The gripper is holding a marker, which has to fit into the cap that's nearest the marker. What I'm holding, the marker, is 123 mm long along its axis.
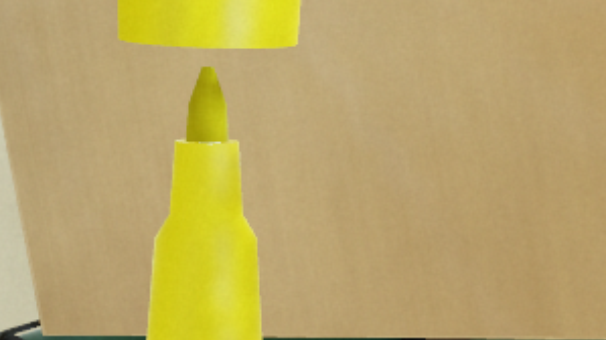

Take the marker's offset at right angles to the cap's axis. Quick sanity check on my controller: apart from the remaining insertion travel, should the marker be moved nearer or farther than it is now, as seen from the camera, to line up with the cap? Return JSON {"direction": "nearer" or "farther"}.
{"direction": "nearer"}
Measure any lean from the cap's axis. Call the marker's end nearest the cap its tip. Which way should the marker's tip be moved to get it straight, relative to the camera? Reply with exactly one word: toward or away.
toward
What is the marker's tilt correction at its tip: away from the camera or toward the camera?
The tip needs 5.2° toward the camera.
